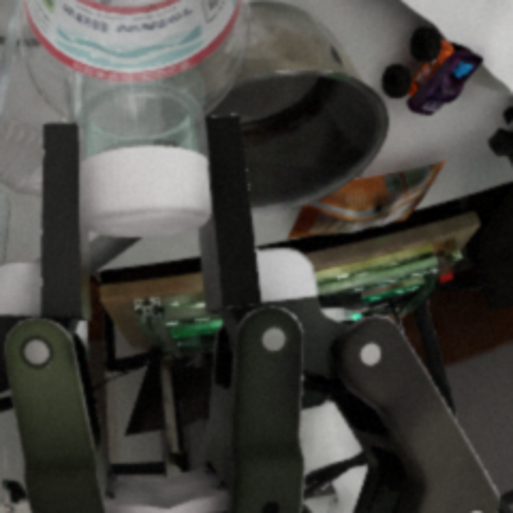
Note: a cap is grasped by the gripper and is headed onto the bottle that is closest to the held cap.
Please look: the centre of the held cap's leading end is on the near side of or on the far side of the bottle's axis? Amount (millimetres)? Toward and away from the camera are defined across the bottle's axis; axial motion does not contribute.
far side, 0.1 mm
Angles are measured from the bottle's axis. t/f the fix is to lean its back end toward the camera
true
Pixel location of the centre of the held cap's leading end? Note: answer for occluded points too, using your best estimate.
(143, 171)
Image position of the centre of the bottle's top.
(140, 130)
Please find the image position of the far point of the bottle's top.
(142, 167)
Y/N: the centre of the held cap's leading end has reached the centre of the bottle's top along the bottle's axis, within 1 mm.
no
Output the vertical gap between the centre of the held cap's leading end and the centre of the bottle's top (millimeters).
10.6 mm
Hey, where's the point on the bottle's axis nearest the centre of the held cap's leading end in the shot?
(142, 171)
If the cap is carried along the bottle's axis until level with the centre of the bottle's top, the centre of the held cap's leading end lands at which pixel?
(141, 131)
